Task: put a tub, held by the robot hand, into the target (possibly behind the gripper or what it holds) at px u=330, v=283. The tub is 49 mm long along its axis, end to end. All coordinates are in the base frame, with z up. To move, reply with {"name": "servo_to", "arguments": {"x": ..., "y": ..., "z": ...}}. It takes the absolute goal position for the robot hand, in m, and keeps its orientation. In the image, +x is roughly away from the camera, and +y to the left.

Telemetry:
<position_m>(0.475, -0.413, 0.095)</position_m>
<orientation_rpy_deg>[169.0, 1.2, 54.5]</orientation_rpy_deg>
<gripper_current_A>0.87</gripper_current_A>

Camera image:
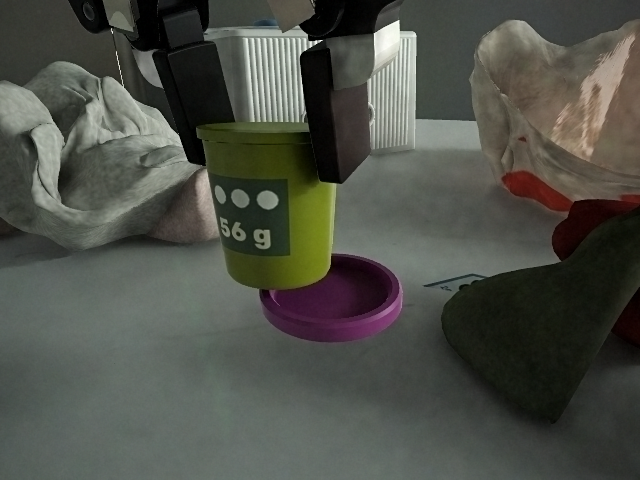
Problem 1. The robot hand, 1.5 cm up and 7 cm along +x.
{"name": "servo_to", "arguments": {"x": 0.545, "y": -0.413, "z": 0.110}}

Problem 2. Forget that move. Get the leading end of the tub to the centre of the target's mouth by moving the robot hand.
{"name": "servo_to", "arguments": {"x": 0.468, "y": -0.431, "z": 0.091}}
